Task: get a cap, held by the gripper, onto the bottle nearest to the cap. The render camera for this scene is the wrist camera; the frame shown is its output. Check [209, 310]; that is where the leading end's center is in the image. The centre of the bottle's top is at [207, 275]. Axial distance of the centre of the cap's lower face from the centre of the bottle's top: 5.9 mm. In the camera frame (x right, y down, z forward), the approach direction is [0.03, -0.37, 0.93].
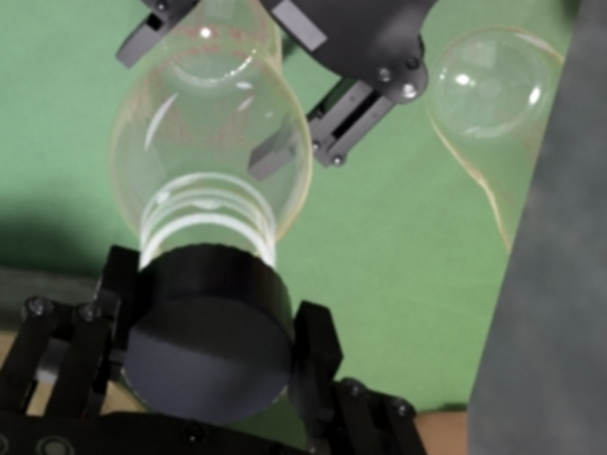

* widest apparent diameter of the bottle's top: 135 px
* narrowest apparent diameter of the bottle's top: 114 px
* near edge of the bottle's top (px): [207, 215]
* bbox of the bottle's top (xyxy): [140, 215, 274, 331]
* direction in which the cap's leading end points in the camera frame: [0.06, -0.45, 0.89]
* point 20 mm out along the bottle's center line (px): [206, 324]
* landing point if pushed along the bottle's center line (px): [209, 296]
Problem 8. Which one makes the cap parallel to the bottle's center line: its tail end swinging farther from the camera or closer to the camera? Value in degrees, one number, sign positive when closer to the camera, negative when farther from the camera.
5.3
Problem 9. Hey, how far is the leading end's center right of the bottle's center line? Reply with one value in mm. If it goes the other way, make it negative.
0.6
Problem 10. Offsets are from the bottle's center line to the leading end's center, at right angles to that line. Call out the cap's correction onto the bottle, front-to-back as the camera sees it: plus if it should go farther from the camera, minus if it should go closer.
-6.1 mm
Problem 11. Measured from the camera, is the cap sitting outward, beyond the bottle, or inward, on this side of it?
Outward
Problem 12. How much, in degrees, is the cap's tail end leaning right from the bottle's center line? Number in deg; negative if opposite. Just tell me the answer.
-1.5
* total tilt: 5.5°
